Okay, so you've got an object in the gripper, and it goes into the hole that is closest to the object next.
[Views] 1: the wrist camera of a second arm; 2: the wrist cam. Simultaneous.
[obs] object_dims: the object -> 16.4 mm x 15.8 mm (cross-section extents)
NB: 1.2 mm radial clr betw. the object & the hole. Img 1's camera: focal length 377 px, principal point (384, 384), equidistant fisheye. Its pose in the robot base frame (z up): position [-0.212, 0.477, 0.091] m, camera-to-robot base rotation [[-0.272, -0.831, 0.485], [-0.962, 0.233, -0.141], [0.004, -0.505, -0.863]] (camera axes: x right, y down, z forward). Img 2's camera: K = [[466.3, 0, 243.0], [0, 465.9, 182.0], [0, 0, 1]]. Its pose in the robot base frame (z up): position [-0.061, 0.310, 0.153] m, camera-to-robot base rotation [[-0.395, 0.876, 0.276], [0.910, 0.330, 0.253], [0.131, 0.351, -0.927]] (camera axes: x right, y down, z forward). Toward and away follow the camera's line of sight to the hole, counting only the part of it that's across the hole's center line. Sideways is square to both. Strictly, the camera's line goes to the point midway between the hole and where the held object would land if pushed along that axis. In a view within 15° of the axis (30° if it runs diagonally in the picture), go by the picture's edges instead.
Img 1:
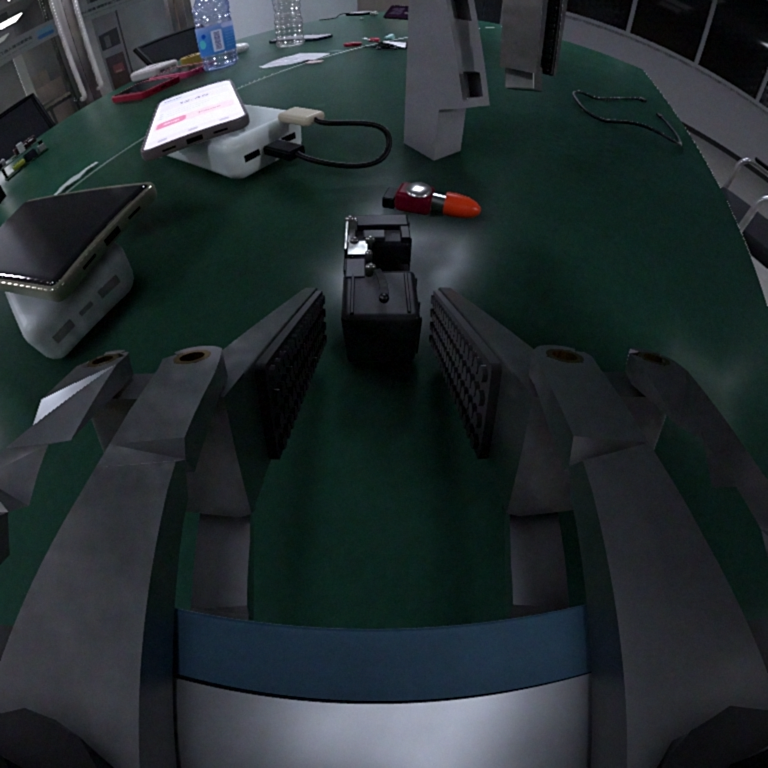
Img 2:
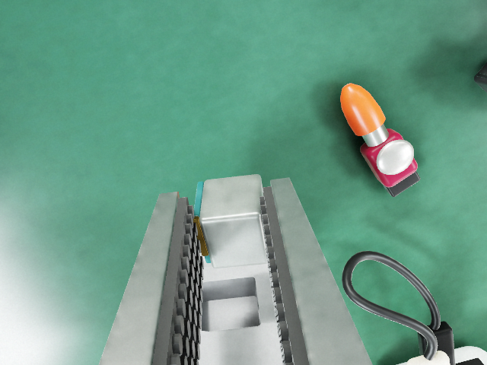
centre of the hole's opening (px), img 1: (473, 84)
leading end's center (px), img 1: (510, 76)
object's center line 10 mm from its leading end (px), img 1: (526, 77)
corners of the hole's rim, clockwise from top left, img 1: (462, 71), (479, 71), (483, 97), (466, 98)
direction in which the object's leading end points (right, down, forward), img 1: [-0.74, -0.40, 0.54]
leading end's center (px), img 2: (238, 245)
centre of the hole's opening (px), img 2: (227, 303)
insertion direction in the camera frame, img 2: [0.06, 0.76, 0.65]
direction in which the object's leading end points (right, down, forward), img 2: [0.15, 0.78, 0.60]
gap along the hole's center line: 30.0 mm
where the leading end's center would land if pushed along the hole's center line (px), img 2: (245, 311)
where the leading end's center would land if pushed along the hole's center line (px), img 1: (468, 79)
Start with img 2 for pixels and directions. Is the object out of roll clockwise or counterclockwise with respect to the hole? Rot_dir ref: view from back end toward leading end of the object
clockwise
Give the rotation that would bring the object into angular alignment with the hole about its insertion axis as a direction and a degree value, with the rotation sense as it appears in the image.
anticlockwise 5 deg
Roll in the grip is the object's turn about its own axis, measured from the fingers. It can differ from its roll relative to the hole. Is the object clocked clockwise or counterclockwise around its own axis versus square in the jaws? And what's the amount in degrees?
5 degrees clockwise
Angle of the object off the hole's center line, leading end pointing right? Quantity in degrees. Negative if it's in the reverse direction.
5
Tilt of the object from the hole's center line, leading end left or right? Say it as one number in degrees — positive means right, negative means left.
5
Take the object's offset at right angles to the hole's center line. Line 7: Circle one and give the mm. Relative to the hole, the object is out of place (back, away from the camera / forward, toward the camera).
Forward, toward the camera, 3.9 mm
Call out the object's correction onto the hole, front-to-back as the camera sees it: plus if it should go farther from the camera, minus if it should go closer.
+3.9 mm
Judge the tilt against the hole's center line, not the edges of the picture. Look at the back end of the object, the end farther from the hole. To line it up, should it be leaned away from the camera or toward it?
Toward it
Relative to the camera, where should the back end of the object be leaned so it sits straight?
Toward the camera
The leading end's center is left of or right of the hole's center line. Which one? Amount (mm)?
5.1 mm right
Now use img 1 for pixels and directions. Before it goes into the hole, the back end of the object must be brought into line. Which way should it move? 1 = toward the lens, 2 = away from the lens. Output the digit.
1
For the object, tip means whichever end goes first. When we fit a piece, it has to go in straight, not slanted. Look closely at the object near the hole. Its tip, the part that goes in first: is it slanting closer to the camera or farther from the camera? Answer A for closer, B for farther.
A
